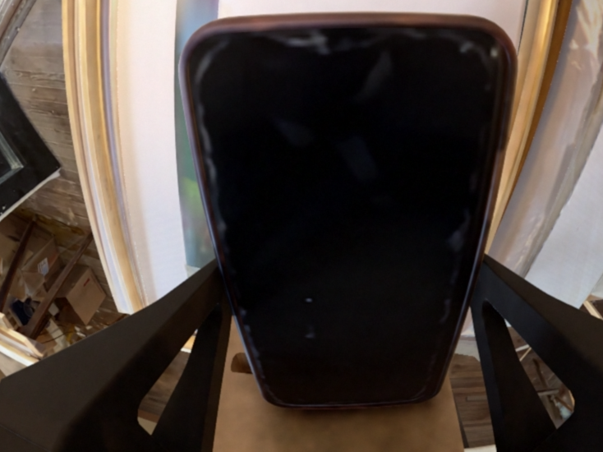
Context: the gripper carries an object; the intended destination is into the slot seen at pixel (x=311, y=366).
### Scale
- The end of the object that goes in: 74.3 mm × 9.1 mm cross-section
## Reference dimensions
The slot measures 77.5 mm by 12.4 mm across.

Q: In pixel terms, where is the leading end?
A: [352, 401]
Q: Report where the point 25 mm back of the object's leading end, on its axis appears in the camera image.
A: [351, 374]
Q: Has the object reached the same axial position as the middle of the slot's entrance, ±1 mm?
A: yes
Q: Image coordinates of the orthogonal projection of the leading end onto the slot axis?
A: [311, 365]
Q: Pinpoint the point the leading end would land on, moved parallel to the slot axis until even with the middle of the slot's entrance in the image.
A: [352, 402]
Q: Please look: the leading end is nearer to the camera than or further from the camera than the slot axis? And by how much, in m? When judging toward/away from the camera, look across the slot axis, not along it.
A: 0.0219 m nearer
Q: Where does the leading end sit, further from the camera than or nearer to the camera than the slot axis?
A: nearer
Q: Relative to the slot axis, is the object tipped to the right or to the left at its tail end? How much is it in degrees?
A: 1° right
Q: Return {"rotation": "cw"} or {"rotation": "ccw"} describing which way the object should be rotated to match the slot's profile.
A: {"rotation": "cw"}
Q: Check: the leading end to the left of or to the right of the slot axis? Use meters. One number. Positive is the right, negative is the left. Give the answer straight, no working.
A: +0.0162
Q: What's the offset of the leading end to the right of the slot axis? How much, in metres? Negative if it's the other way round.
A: +0.0162
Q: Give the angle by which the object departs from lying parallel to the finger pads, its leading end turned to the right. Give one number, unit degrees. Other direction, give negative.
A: 0
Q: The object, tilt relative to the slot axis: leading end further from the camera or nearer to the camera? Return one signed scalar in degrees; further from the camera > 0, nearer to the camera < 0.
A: +1
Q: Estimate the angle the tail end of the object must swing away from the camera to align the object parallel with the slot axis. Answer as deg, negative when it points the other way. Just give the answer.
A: +1
